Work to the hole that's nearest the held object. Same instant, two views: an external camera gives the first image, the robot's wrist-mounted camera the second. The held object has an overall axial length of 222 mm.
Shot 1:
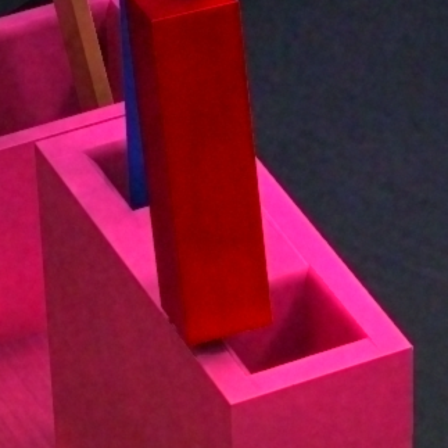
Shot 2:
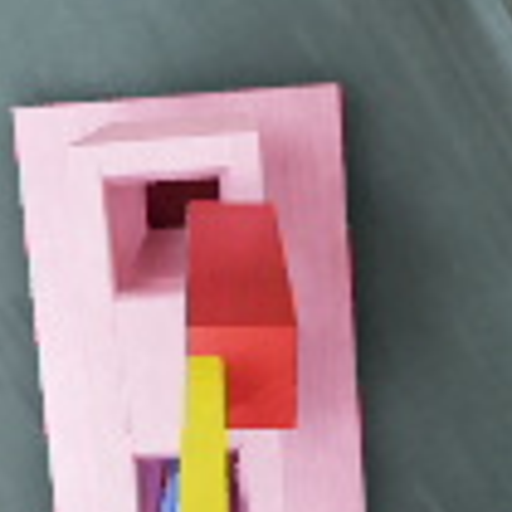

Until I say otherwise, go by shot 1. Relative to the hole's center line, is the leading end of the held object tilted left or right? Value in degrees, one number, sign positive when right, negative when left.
4
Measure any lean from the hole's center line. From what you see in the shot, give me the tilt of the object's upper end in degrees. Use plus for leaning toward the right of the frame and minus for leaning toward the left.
-4°
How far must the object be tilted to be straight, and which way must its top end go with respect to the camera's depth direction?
9 degrees, top end toward the camera
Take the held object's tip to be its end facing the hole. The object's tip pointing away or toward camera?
toward
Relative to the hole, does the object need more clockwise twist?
No.
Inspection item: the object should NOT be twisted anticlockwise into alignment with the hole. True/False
False
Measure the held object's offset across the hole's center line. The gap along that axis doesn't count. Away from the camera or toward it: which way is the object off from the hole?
toward
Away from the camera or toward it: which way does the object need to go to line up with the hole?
away
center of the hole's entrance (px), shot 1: (278,318)
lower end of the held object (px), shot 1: (216,316)
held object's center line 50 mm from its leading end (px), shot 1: (186,49)
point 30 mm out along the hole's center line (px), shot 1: (274,175)
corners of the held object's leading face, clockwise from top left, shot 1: (160,307), (243,286), (273,325), (189,346)
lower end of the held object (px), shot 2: (230,242)
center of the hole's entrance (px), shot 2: (170,234)
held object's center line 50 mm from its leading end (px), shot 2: (238,350)
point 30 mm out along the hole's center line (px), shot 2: (163,260)
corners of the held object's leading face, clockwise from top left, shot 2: (188,200), (274,201), (272,283), (187,282)
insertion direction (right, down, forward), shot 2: [-0.03, -0.17, 0.98]
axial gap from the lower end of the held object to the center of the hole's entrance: 3.1 mm
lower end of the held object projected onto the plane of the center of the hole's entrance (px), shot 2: (230,240)
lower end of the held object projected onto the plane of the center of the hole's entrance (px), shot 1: (217,330)
